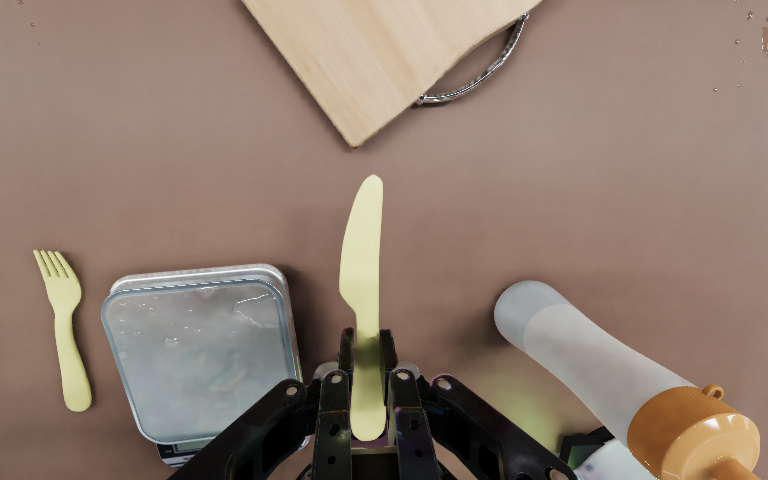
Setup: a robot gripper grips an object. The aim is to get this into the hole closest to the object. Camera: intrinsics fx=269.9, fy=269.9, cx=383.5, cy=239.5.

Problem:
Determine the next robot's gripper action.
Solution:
Move the object 3.7 mm further from the camera. Then push it straight in.
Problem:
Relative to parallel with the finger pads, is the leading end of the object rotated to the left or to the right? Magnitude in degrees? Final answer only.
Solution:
1.2° right
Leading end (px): (368, 439)
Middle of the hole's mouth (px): (368, 434)
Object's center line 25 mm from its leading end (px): (368, 408)
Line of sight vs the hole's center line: 41.5°
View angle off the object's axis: 41.1°
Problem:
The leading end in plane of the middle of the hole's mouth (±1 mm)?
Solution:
Yes
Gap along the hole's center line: 0.1 mm
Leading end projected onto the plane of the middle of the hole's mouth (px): (368, 439)
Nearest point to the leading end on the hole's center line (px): (368, 434)
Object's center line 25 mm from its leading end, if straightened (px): (368, 408)
